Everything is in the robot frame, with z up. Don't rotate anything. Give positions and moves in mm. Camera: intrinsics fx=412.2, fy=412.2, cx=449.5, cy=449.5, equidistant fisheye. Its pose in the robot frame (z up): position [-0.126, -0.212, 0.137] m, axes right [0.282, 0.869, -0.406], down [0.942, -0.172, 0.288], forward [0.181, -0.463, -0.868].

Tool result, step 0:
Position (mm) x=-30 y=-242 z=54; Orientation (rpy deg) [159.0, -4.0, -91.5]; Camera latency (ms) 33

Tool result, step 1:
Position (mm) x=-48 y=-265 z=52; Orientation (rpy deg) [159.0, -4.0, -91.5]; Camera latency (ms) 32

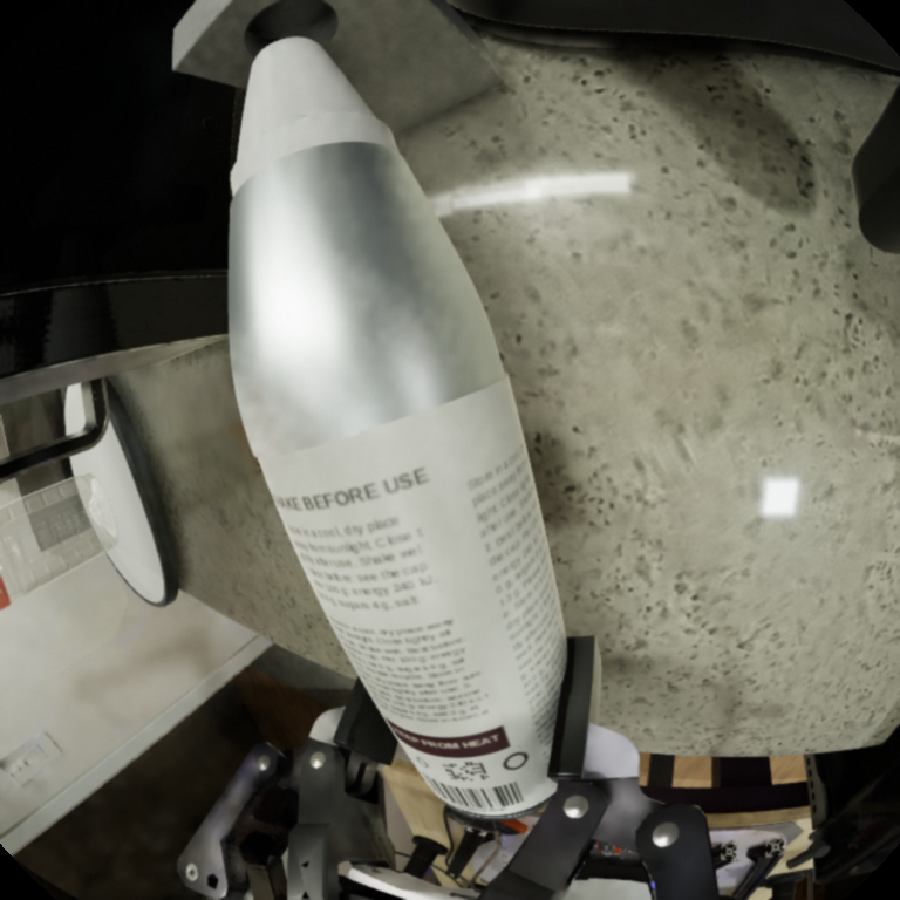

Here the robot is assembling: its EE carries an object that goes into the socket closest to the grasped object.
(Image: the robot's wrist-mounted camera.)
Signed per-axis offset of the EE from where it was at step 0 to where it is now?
x=-18 y=-23 z=-2
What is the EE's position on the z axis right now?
52
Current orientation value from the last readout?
[159.0, -4.0, -91.5]
